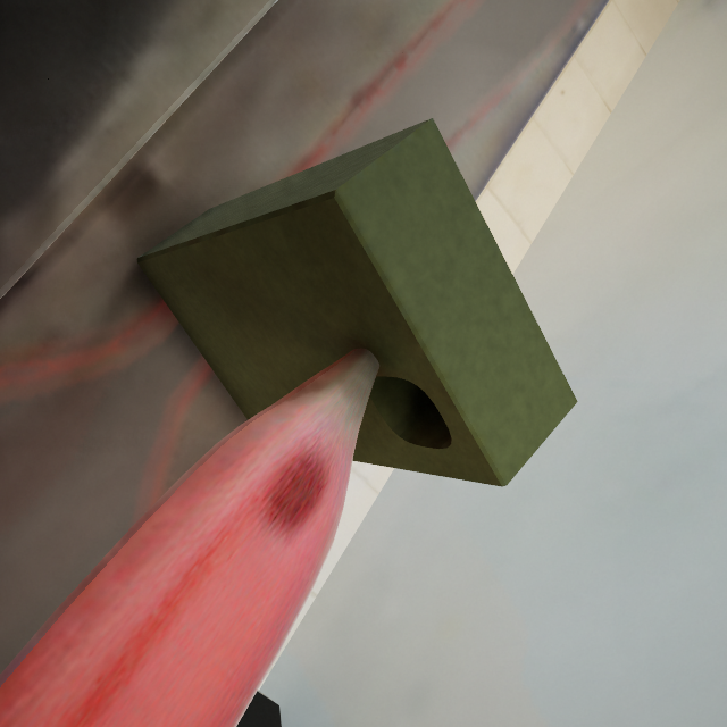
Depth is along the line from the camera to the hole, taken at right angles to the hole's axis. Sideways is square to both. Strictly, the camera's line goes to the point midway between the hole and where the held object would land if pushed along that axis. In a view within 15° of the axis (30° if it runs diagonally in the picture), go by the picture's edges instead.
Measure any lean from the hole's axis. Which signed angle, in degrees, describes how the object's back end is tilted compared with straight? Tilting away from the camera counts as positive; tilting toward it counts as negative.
-6°
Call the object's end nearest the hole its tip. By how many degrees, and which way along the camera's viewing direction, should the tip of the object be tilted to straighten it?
6° toward the camera
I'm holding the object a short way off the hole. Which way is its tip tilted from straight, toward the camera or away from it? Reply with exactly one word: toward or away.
away
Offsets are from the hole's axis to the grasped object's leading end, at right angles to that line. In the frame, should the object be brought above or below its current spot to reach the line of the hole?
Below
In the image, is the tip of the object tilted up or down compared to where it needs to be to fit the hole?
up
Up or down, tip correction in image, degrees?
Down 8°
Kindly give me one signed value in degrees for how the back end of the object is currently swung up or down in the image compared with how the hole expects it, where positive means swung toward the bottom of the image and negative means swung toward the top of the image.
+8°
